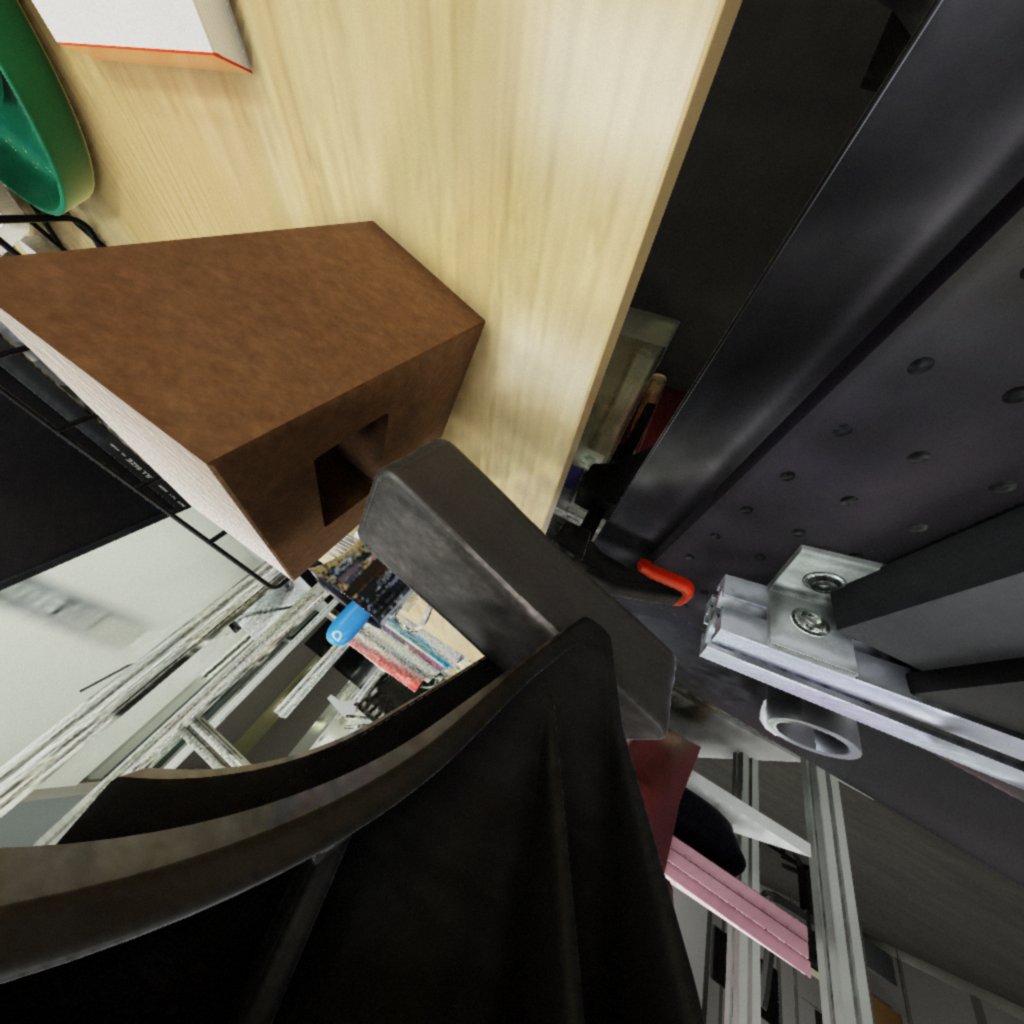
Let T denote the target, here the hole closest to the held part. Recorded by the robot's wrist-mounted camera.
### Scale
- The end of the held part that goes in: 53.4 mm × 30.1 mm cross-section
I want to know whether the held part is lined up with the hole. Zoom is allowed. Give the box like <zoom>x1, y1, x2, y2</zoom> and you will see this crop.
<zoom>270, 280, 750, 760</zoom>
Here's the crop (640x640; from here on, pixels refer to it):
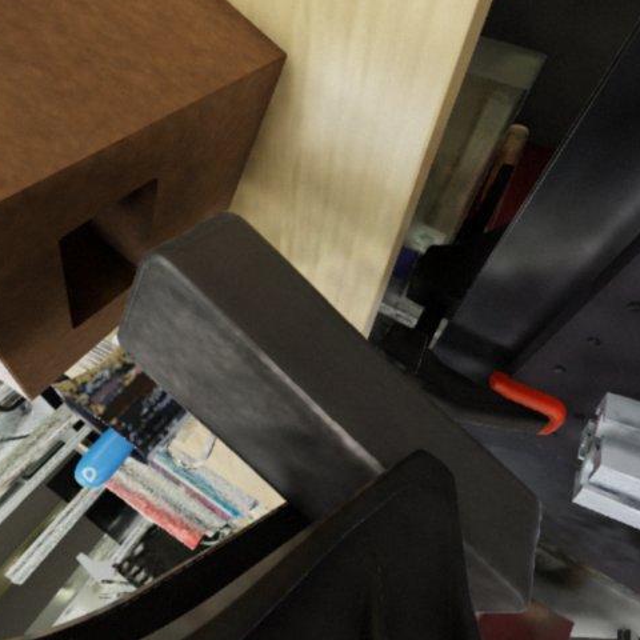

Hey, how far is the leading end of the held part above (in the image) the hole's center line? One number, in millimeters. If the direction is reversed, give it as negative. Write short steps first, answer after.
Leading end at (163, 274), hole at (111, 262)
Gap along the axis ≈ 14.5 mm
Pushed straight in, it lands at (124, 242)
Its miss has a component of 23.3 px toward the top of the picture
Scale that way ≈ 3.47 px/mm
Offset = 23.3 / 3.47 = 6.7 mm
Answer: 6.7

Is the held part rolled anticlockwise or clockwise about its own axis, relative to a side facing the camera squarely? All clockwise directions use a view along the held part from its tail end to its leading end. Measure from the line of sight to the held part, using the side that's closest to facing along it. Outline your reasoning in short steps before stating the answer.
Across its leading end, its midline runs from (122, 299) to (198, 254)
Square to the camera, that would run from (125, 309) to (200, 240)
So it's rolled about 34° clockwise
Answer: clockwise

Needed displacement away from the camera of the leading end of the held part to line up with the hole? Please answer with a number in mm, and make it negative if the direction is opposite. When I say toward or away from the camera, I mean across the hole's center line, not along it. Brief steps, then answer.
Leading end at (163, 274), hole at (111, 262)
Gap along the axis ≈ 14.5 mm
Pushed straight in, it lands at (124, 242)
Its miss has a component of 5.0 px nearer to the camera
Scale that way ≈ 1.34 px/mm
Offset = 5.0 / 1.34 = 3.7 mm
Answer: 3.7

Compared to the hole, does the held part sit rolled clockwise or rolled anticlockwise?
clockwise

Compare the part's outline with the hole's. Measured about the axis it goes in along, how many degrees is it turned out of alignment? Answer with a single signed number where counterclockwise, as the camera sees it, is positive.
-10 degrees

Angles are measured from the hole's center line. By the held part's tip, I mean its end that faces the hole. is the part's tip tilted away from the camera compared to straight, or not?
yes

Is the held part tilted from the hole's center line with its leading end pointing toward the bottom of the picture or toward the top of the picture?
up

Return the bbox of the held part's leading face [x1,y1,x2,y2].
[113, 208, 216, 328]

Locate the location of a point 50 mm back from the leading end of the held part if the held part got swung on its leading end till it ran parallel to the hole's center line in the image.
(294, 379)
